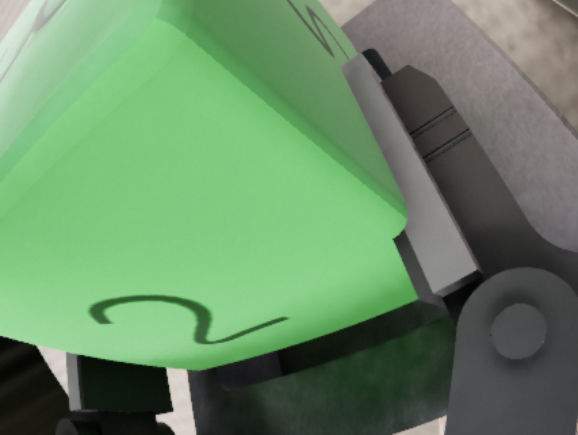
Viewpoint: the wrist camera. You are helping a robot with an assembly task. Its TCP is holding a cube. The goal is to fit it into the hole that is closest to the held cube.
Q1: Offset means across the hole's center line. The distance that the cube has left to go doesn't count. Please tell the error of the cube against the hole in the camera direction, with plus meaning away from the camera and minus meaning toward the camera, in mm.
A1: +4.4 mm
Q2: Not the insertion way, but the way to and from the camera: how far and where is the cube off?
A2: 4.4 mm too far from the camera
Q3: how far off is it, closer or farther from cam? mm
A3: farther, 4.4 mm
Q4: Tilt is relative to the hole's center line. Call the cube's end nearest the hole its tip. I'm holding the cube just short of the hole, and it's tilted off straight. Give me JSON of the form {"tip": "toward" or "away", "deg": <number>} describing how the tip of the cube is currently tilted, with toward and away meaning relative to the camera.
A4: {"tip": "away", "deg": 5}
